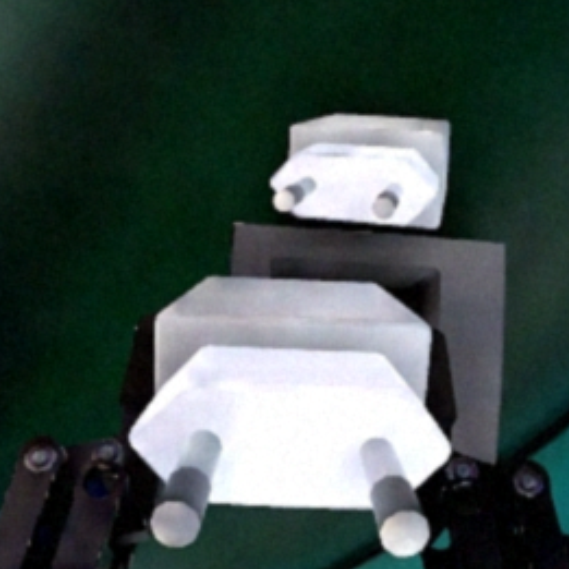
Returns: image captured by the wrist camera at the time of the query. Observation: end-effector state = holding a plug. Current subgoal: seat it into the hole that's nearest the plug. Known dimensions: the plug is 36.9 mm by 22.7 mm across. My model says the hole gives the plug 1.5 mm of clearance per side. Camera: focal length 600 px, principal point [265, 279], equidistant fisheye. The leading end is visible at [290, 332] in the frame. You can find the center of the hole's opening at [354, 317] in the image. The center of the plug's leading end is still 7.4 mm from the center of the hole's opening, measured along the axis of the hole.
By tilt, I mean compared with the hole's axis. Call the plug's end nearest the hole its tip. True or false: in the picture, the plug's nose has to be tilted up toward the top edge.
False

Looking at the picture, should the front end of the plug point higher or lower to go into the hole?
lower

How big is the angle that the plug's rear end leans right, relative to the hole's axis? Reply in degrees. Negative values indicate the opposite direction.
0

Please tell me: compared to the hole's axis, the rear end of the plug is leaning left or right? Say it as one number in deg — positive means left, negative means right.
0

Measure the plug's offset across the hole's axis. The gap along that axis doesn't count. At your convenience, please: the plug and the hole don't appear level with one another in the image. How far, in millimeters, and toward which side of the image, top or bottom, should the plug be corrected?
Toward the top, 3.7 mm

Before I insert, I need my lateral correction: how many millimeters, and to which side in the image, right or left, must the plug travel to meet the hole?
14.6 mm, right

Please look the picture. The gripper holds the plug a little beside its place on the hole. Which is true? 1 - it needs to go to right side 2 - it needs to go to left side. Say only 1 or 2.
1

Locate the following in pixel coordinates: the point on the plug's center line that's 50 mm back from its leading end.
[290, 403]

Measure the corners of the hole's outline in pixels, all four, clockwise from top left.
[270, 256], [441, 268], [436, 378], [262, 368]

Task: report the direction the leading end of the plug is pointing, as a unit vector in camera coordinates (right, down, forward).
[0.04, -0.10, 0.99]

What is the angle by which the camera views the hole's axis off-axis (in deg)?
8°

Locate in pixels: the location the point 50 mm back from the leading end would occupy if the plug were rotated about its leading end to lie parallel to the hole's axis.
[292, 309]

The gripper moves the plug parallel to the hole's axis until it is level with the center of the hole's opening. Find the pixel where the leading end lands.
[289, 334]

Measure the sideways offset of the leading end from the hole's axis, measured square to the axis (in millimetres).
15.1 mm
